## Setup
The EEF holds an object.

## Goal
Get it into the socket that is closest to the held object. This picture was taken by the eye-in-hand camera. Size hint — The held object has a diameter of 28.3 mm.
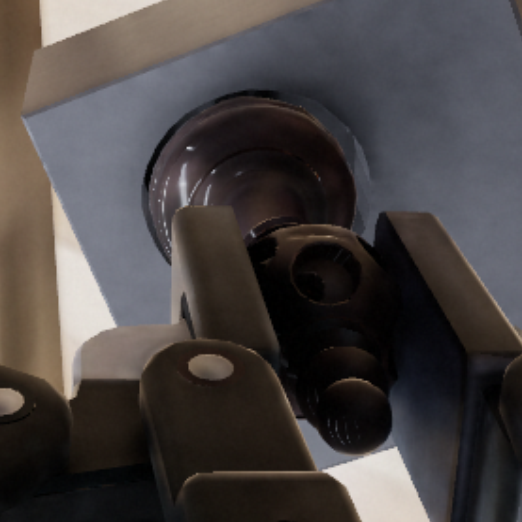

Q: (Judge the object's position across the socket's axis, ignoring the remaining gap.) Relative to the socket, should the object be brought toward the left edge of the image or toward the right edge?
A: It should be brought toward the right edge.
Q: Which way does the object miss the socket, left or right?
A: left
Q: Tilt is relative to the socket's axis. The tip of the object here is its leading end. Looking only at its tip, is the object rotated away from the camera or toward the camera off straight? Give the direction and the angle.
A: Away from the camera, 2.1°
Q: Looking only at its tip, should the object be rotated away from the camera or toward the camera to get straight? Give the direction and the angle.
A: Toward the camera, 2.1°
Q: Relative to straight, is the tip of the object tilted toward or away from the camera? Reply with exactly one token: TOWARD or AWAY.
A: AWAY
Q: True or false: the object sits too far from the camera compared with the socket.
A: False
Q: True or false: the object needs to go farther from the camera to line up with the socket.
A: True
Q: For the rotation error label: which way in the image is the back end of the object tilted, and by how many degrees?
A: Right, 5.9°
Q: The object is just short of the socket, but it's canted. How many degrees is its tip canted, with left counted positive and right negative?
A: +5.9°
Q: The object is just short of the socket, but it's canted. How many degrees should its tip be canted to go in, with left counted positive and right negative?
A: -5.9°
